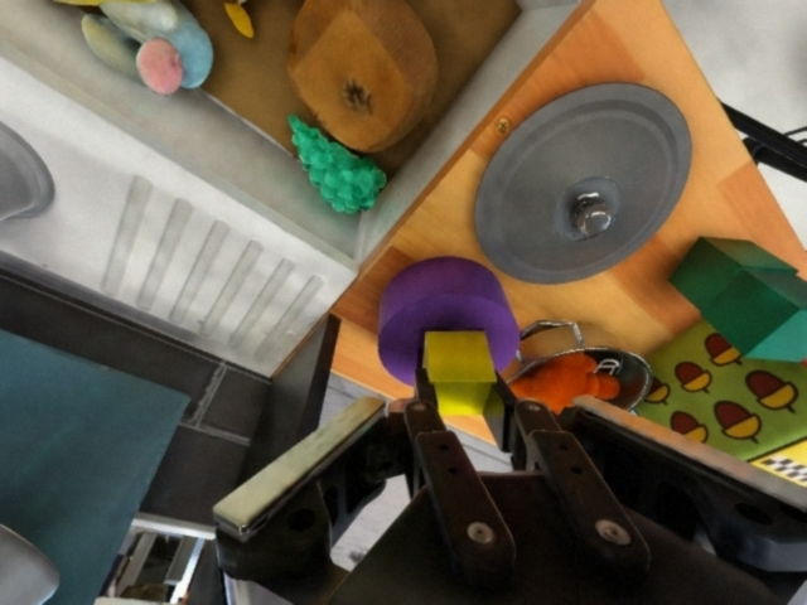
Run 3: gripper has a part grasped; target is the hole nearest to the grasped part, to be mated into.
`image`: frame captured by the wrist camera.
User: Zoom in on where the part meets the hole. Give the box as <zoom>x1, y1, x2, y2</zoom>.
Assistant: <zoom>380, 270, 550, 440</zoom>
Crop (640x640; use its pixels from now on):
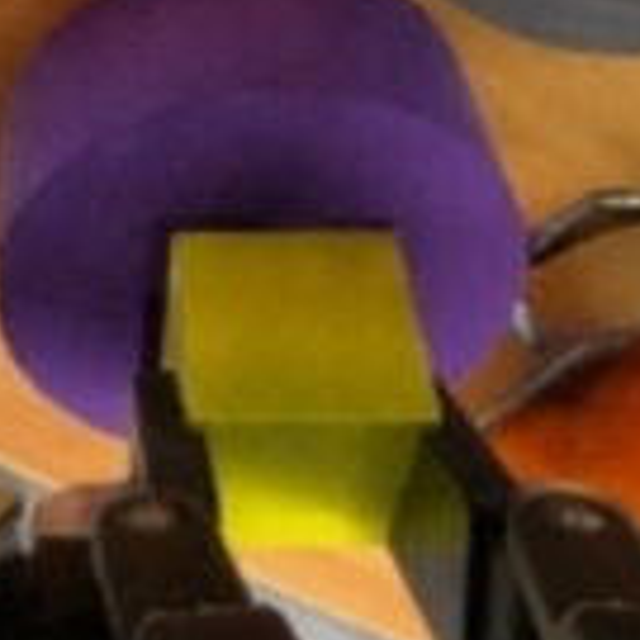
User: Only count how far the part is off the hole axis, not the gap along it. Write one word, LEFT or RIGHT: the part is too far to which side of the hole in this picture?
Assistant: RIGHT
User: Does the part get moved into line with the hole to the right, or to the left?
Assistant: left
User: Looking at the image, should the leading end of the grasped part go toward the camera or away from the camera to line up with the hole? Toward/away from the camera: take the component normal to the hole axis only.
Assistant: away
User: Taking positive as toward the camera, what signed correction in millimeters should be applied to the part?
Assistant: -6.3 mm
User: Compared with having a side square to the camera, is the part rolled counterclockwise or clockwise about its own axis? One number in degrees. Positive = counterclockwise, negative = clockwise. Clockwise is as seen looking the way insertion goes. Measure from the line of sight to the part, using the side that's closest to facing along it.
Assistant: -12
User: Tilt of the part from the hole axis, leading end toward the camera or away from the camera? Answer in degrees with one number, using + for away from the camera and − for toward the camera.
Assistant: -5
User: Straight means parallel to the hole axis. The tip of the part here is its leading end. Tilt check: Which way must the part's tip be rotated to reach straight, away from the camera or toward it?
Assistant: The tip must be rotated 5° away from the camera.
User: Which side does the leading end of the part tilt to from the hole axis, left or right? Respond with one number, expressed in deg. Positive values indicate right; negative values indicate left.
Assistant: 1
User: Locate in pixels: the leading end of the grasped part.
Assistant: [271, 301]
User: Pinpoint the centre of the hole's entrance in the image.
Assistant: [258, 301]
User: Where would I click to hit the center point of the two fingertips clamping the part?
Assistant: [281, 431]
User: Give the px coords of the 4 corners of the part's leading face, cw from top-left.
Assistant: [173, 232], [395, 230], [358, 363], [161, 364]
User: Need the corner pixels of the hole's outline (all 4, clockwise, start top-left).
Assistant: [151, 216], [393, 218], [354, 377], [138, 376]
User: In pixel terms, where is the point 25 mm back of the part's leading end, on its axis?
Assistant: [296, 463]
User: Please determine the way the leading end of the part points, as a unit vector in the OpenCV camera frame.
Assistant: [-0.02, -0.70, 0.71]
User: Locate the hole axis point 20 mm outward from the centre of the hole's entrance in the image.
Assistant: [276, 414]
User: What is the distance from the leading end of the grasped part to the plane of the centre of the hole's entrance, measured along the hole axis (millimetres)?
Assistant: 6.0 mm
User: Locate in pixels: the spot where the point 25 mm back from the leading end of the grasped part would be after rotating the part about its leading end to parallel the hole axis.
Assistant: [297, 454]
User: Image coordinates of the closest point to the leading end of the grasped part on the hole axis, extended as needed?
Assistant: [263, 333]
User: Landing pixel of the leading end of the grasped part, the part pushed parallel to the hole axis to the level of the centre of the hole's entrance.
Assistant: [266, 270]
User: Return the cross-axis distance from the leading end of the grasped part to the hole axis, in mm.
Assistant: 6.5 mm
